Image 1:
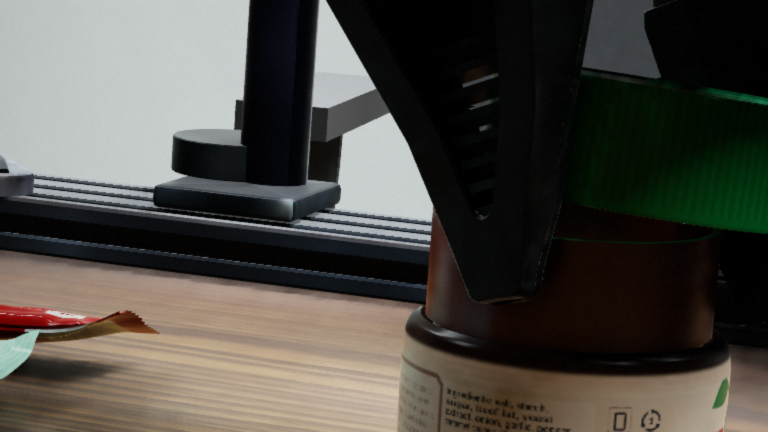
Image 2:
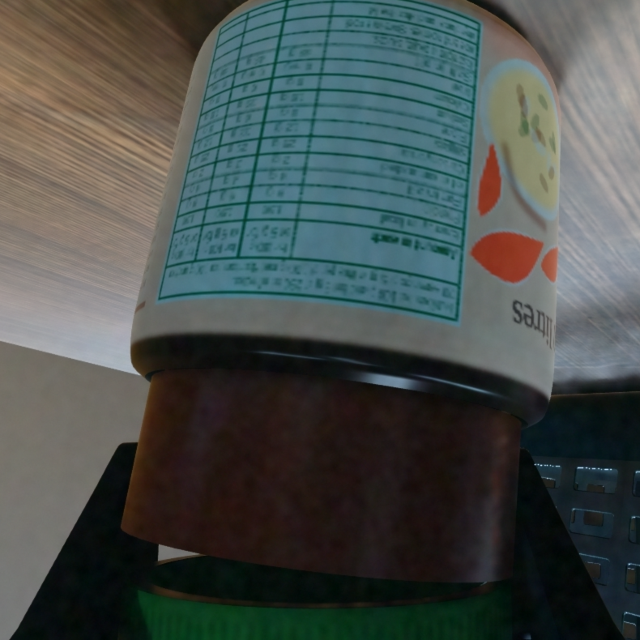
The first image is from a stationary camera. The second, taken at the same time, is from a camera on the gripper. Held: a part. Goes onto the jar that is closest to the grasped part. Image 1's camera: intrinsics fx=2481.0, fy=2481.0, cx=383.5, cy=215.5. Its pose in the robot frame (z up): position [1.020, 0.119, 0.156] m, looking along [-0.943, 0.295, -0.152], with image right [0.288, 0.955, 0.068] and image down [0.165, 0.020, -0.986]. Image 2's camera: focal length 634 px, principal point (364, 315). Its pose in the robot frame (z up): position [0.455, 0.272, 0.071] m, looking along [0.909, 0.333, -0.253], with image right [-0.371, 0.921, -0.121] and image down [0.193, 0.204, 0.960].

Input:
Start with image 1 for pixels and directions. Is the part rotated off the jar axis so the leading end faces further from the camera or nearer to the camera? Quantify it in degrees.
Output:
nearer, 4°

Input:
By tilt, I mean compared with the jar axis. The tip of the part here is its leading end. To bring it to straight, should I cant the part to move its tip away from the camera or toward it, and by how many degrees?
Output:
Tip away from the camera, 4°

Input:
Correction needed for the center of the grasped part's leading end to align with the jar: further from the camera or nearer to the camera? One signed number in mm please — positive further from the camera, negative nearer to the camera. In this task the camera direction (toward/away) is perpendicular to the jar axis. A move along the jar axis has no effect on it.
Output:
13.6

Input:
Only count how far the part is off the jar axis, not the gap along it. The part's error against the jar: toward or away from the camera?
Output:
Toward

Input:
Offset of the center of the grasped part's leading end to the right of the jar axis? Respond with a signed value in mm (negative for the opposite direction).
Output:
13.1

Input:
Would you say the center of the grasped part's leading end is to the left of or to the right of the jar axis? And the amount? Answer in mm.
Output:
right, 13.1 mm

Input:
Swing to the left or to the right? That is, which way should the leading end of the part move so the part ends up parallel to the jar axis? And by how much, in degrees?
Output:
right, 5°

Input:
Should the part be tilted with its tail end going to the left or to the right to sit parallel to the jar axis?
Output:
left

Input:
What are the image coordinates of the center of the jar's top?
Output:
(576, 218)

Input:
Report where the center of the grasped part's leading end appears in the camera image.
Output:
(643, 203)

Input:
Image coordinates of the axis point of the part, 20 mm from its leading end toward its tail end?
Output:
(661, 104)

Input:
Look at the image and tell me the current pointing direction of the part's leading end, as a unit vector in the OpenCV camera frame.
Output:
[-0.16, 0.98, 0.10]

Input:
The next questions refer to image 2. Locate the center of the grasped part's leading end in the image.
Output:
(320, 569)

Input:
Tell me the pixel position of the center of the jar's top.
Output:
(319, 545)

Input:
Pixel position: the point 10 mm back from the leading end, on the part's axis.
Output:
(318, 629)

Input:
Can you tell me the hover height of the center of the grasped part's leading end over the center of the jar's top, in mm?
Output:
5.9 mm

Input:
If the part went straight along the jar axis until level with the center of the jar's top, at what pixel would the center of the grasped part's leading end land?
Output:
(324, 535)

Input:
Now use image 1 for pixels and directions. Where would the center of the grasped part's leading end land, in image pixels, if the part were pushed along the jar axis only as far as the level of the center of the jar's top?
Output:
(641, 233)

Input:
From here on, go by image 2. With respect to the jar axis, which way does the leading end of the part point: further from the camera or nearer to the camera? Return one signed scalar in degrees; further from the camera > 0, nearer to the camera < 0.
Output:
-1

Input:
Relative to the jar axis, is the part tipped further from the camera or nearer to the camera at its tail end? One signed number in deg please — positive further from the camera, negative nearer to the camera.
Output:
1

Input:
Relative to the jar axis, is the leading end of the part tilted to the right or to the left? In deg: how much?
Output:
left, 6°

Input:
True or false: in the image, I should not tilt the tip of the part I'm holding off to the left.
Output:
True
